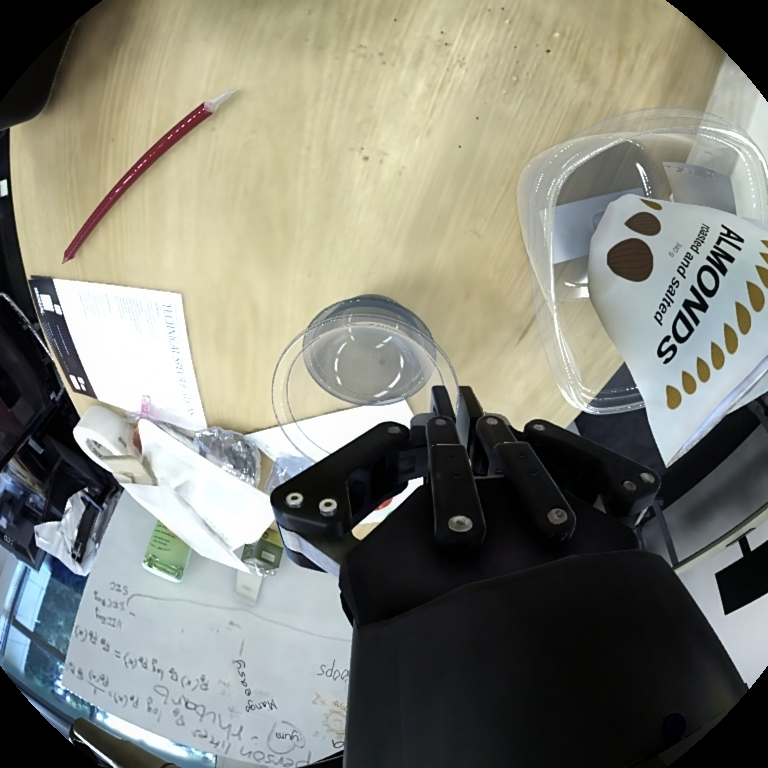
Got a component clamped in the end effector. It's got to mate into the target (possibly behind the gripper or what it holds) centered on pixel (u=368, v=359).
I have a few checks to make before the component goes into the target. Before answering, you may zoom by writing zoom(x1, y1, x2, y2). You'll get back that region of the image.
zoom(250, 220, 500, 470)
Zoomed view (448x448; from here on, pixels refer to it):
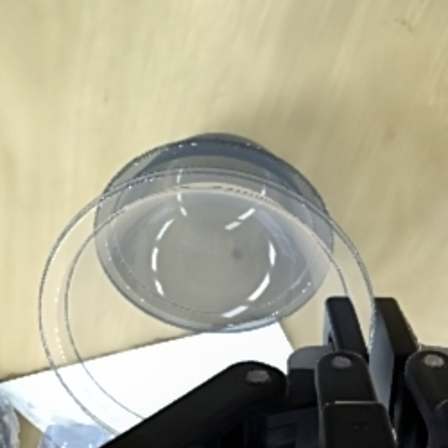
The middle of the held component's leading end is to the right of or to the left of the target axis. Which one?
right
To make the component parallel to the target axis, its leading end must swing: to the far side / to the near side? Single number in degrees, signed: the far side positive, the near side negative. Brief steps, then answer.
If it were straight, the component would be seen about 39° from end-on
It's seen about 25° from end-on
Its tail end leans 39 - 25 = 14° to the near side, so its leading end points to the far side
Answer: -14
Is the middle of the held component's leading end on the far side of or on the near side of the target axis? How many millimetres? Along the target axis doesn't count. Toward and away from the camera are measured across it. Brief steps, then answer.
Leading end at (215, 259), target at (211, 250)
Gap along the axis ≈ 19.4 mm
Pushed straight in, it lands at (219, 227)
Its miss has a component of 23.6 px to the near side
Scale that way ≈ 2.02 px/mm
Offset = 23.6 / 2.02 = 11.7 mm
Answer: 11.7 mm to the near side
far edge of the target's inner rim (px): (201, 324)
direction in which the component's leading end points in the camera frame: [0.03, -0.47, 0.88]
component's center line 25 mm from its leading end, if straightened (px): (208, 307)
